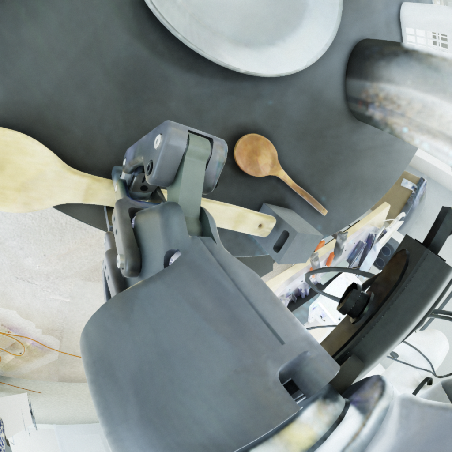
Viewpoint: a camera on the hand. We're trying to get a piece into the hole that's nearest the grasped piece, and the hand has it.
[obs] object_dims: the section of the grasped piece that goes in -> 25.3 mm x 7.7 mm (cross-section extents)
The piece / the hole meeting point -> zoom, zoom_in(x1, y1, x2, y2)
zoom_in(210, 190, 310, 290)
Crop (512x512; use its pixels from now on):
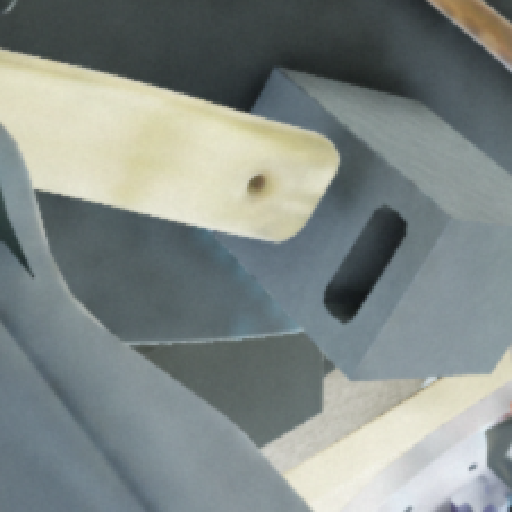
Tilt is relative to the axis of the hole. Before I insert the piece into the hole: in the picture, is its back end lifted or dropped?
Lifted
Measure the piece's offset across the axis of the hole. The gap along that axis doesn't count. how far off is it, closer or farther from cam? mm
farther, 2.9 mm
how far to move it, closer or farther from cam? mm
closer, 2.9 mm
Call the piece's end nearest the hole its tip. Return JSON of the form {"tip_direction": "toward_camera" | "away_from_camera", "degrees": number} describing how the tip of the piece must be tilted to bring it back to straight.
{"tip_direction": "away_from_camera", "degrees": 4}
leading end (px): (315, 192)
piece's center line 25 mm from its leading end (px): (225, 173)
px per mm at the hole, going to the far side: 3.6
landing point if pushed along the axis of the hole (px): (360, 198)
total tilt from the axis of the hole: 5°
